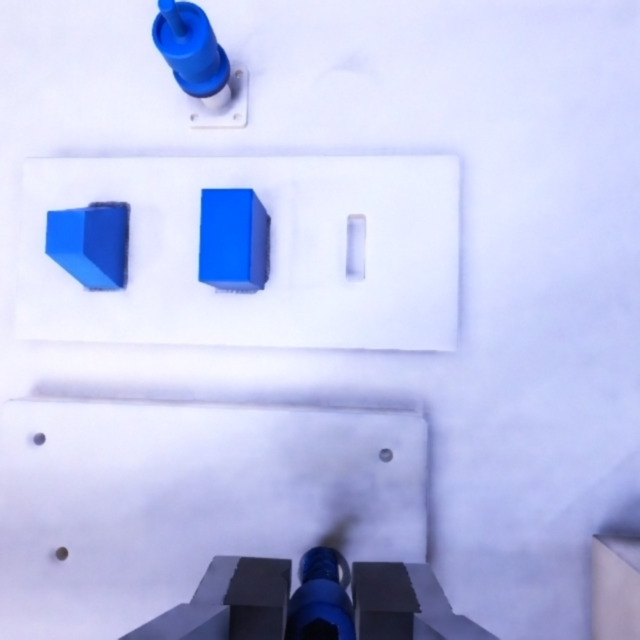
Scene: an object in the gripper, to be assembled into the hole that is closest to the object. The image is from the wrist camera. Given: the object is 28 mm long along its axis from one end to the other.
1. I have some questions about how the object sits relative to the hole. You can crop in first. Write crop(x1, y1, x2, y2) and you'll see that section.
crop(220, 460, 400, 640)
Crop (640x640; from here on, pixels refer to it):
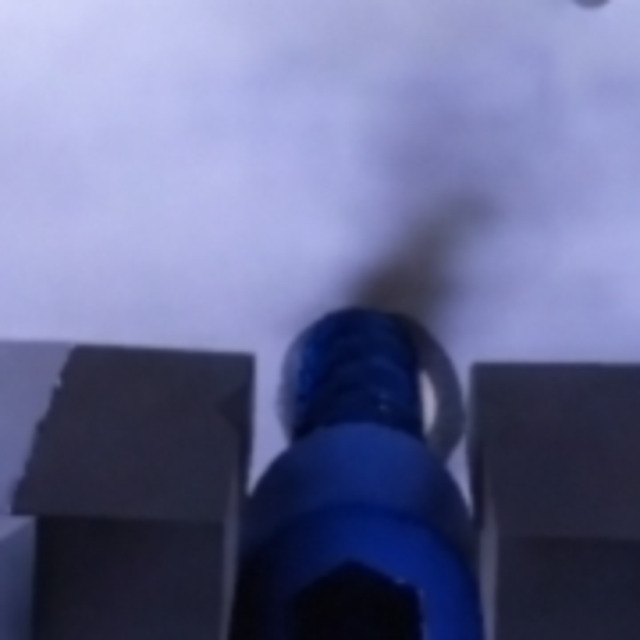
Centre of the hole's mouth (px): [371, 405]
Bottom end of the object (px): [359, 369]
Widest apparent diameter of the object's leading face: 130 px
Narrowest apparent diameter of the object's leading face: 120 px
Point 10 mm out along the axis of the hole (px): [361, 498]
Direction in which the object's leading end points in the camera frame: [0.01, 0.13, 0.99]
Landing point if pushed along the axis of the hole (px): [362, 345]
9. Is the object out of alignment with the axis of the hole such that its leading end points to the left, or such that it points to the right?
Left
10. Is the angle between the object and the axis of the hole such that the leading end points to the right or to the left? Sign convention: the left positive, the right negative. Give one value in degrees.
3
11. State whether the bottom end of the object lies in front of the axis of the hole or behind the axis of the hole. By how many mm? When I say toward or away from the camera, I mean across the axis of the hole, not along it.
In front, 4 mm
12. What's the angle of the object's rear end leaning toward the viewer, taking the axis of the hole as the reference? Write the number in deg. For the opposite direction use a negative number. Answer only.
5
